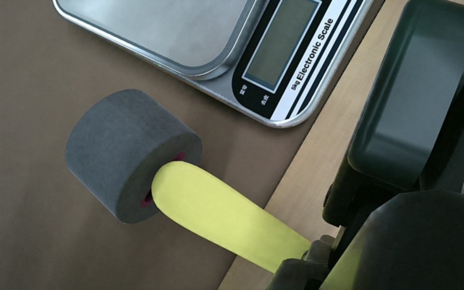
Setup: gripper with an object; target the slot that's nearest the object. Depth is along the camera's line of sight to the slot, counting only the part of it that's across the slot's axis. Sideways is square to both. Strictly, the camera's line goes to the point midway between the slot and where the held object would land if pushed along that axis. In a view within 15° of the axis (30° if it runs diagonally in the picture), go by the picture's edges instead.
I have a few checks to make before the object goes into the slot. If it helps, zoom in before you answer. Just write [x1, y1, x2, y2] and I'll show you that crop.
[80, 20, 350, 290]
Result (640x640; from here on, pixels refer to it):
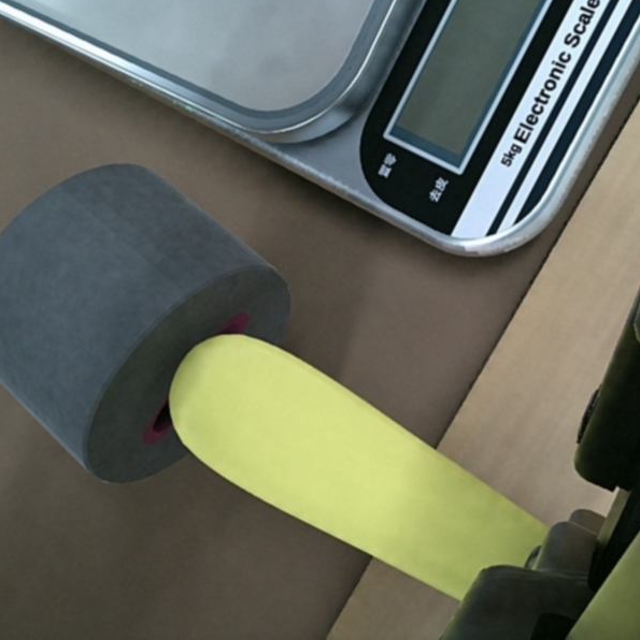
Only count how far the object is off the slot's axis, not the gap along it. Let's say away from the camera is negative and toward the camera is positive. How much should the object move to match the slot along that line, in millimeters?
-14 mm
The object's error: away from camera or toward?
Toward the camera.
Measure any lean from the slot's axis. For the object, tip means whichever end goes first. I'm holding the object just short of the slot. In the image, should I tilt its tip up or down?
Up
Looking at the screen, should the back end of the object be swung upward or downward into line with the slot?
downward
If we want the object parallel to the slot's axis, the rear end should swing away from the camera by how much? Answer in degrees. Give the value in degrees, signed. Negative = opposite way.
5.0
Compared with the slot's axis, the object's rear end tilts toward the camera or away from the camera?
toward
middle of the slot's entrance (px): (196, 378)
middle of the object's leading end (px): (179, 368)
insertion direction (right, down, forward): [-0.73, -0.57, 0.37]
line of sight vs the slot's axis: 64.4 degrees
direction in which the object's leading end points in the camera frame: [-0.81, -0.42, 0.41]
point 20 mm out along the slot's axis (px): (270, 445)
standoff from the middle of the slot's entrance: 3 mm
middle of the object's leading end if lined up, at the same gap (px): (207, 388)
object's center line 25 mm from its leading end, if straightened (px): (280, 459)
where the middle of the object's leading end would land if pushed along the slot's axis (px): (167, 358)
